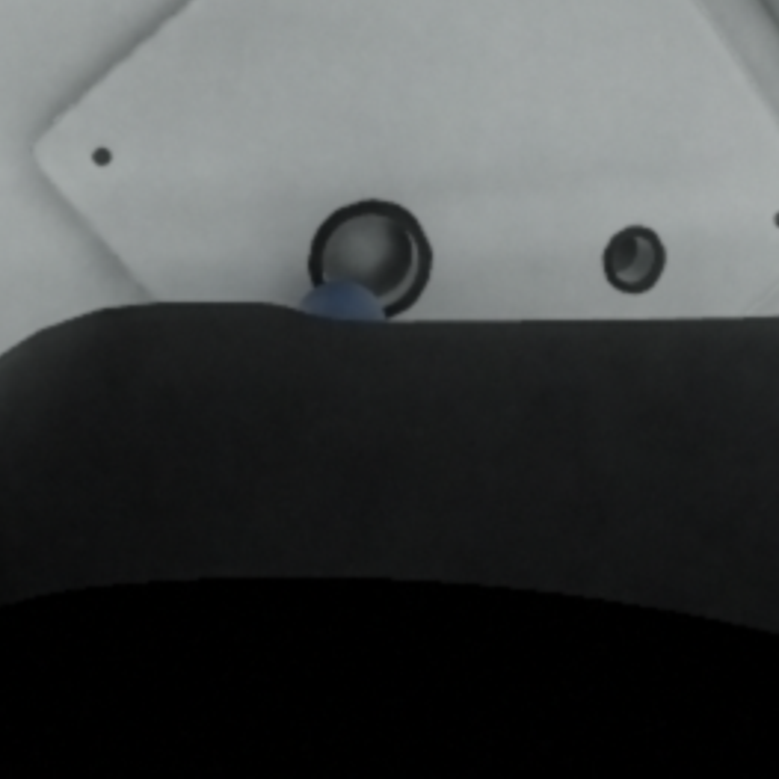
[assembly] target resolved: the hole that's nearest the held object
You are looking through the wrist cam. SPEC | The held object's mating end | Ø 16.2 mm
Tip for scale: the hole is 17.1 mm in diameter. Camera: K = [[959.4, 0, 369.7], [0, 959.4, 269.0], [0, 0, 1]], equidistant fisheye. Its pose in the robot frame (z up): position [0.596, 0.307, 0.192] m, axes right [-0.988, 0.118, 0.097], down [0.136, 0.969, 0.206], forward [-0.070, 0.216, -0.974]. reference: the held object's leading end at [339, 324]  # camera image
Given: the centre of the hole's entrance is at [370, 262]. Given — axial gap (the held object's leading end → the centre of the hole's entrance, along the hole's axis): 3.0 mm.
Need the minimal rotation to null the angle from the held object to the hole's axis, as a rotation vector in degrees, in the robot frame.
[0, 0, 0]
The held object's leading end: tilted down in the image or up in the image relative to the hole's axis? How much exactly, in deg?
Unclear from this view: somewhere between 17.0° up and 18.0° down. A closer look or another angle would help.
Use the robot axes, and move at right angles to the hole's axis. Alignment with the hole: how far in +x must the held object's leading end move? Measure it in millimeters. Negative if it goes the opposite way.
-7
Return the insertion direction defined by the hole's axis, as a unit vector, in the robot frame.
[0.00, 0.00, -1.00]
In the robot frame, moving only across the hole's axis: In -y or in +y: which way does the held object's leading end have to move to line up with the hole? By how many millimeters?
-y, 10 mm
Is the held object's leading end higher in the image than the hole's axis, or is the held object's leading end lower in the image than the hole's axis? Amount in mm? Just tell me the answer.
lower, 10 mm
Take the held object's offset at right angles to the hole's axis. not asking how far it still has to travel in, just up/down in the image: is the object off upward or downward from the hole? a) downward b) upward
a
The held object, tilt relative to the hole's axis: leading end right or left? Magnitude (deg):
Hard to tell from this view: probably between 21.0° left and 13.0° right. I'd look again from closer, or from another side.
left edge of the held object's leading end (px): [292, 325]
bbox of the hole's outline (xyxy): [321, 214, 418, 309]
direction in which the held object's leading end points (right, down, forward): [-0.09, -0.21, 0.97]
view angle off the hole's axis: 12.8°
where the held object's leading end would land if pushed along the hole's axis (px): [337, 320]
